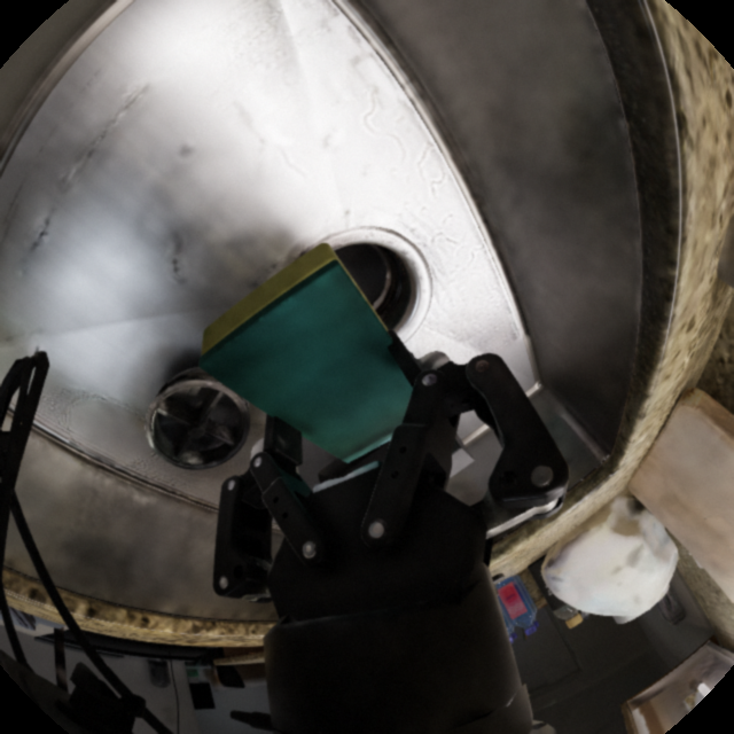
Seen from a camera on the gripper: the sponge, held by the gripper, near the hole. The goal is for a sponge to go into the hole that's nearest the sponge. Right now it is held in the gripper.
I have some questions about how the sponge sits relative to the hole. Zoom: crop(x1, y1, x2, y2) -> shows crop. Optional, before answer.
crop(140, 140, 590, 590)
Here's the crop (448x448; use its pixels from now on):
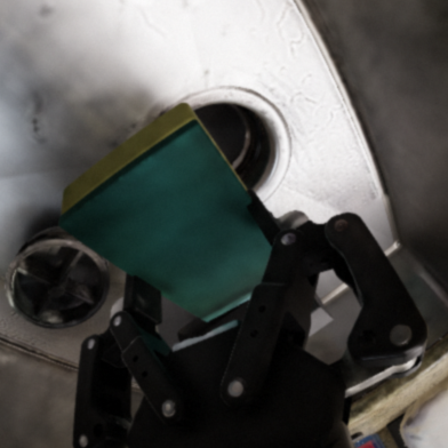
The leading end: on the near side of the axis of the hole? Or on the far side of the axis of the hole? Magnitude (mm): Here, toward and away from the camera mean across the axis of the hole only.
9 mm to the near side
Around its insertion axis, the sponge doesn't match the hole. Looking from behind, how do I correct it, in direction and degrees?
Counter-clockwise by 4°
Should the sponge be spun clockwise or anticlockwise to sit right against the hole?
anticlockwise
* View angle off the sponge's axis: 34 degrees
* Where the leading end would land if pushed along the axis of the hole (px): (250, 287)
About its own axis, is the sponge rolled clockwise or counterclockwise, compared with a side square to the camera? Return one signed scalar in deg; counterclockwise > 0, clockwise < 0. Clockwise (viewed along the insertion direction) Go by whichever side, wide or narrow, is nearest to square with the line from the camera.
-19
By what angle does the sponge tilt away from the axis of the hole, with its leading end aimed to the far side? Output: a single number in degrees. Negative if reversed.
+7
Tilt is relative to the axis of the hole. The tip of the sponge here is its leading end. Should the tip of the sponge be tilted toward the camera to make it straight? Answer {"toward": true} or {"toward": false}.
{"toward": true}
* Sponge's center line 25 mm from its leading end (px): (229, 268)
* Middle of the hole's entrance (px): (217, 320)
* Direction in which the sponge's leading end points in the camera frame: [0.45, 0.52, 0.73]
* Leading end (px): (245, 283)
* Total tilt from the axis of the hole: 7 degrees
